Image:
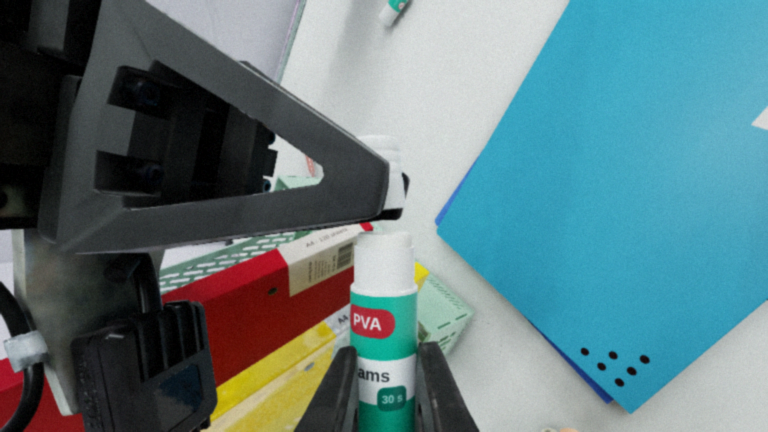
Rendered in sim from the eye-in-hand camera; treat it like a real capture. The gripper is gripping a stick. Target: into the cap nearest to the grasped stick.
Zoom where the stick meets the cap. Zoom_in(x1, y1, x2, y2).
zoom_in(230, 102, 560, 432)
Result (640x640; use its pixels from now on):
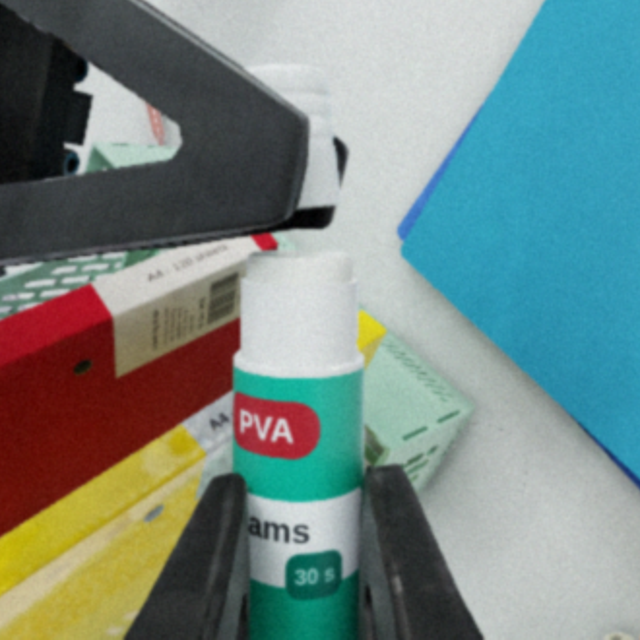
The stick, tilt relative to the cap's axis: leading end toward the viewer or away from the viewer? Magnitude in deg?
1 degree toward
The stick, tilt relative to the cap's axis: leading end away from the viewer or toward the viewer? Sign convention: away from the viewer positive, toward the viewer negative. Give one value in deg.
-1
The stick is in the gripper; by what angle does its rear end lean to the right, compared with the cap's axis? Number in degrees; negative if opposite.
-6
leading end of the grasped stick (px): (299, 252)
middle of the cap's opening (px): (276, 211)
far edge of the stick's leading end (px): (298, 249)
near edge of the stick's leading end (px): (300, 255)
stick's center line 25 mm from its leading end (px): (298, 420)
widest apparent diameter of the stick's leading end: 106 px
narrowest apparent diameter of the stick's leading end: 6 px
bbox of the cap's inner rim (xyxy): [218, 204, 334, 217]
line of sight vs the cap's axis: 89 degrees
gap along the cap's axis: 6.5 mm
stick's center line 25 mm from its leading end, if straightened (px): (317, 420)
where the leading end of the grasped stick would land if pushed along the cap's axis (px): (295, 209)
